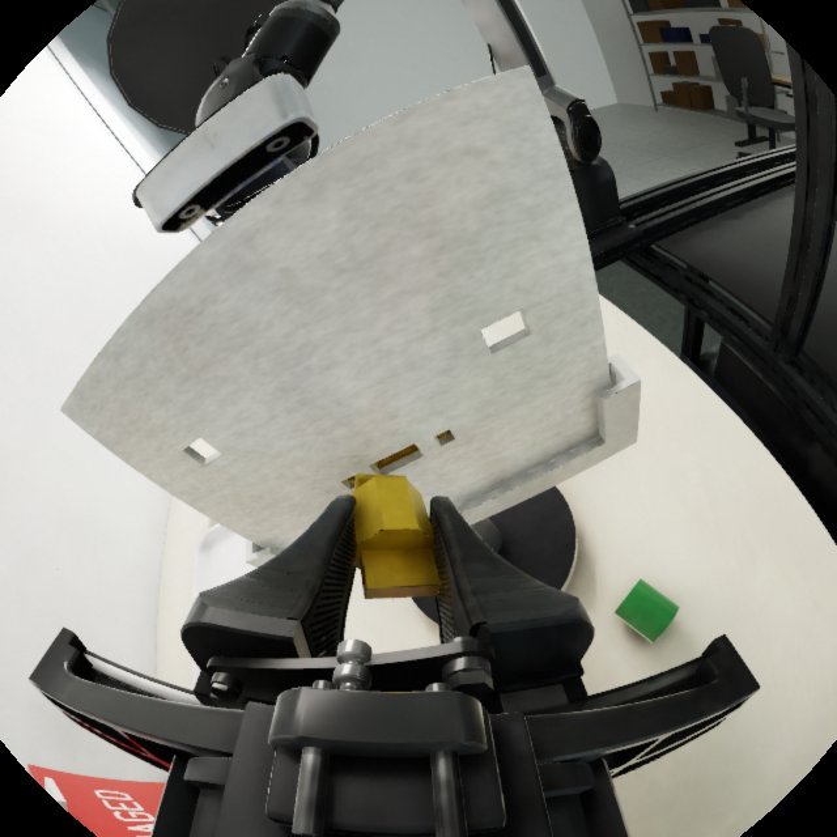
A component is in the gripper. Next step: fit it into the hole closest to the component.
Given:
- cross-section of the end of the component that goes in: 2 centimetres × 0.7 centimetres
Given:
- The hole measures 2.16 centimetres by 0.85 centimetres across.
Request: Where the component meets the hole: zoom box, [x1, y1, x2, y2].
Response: [260, 400, 580, 720]
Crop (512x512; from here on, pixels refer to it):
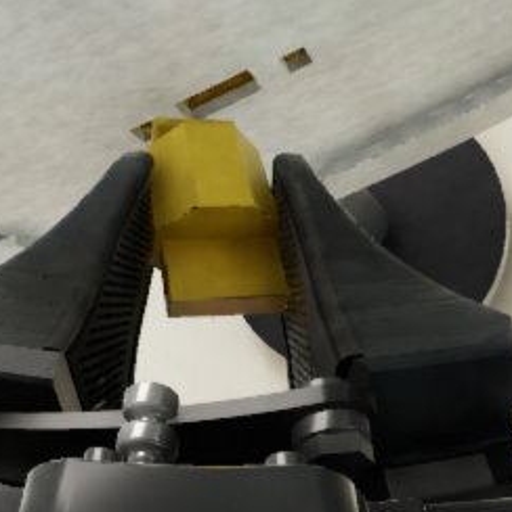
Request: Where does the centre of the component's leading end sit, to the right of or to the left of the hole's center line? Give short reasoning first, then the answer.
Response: Leading end at [192, 128], hole at [218, 98]
Gap along the axis ≈ 12.7 mm
Pushed straight in, it lands at [186, 89]
Its miss has a component of 30.0 px to the left
Scale that way ≈ 3.82 px/mm
Offset = 30.0 / 3.82 = 7.9 mm
Answer: Left
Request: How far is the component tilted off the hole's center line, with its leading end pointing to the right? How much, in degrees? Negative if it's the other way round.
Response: -2
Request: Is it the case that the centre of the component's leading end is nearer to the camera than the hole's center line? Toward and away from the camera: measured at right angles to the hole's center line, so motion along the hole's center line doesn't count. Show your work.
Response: Leading end at [192, 128], hole at [218, 98]
Gap along the axis ≈ 12.7 mm
Pushed straight in, it lands at [186, 89]
Its miss has a component of 13.8 px nearer to the camera
Scale that way ≈ 2.47 px/mm
Offset = 13.8 / 2.47 = 5.6 mm
Answer: Yes
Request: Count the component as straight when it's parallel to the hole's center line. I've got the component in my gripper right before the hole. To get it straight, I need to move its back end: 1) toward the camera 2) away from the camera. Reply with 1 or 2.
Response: 2
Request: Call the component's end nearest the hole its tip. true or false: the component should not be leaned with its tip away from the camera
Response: true
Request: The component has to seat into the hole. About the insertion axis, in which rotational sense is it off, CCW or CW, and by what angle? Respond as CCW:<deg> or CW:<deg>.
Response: CW:41
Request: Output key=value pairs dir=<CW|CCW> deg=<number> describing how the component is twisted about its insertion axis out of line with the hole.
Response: dir=CW deg=41
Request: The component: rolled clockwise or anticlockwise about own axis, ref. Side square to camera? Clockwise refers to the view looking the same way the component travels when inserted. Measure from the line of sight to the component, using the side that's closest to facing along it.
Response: Clockwise
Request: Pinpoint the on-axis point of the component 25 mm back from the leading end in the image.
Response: [207, 200]
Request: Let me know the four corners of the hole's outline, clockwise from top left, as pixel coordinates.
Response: [175, 106], [246, 71], [261, 89], [192, 122]
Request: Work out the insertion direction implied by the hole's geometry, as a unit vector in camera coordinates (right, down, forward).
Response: [-0.19, -0.67, 0.71]
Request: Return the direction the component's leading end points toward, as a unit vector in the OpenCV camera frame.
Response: [-0.20, -0.48, 0.85]
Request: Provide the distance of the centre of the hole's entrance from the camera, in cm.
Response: 15.5 cm
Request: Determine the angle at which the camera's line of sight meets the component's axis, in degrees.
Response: 39
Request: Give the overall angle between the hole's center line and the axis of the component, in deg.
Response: 14
